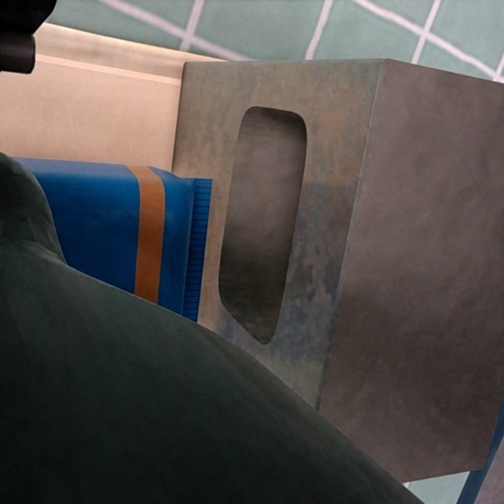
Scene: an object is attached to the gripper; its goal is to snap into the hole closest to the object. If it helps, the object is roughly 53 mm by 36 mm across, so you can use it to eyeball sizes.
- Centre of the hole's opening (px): (256, 221)
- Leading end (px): (203, 264)
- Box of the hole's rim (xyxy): [214, 103, 314, 357]
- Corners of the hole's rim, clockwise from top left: (241, 103), (314, 114), (272, 357), (214, 298)
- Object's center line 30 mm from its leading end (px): (98, 263)
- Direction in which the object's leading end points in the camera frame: [0.93, 0.02, 0.37]
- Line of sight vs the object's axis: 73 degrees
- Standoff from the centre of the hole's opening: 0.0043 m
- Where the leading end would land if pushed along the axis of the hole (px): (216, 265)

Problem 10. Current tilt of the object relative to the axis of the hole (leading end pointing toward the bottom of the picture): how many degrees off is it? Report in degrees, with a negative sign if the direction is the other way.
-1

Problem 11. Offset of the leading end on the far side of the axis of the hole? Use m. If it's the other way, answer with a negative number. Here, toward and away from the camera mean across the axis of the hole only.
0.0260

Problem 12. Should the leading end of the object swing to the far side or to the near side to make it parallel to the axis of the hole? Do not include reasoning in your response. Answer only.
Far side

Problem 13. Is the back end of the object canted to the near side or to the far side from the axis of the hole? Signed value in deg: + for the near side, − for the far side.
-3
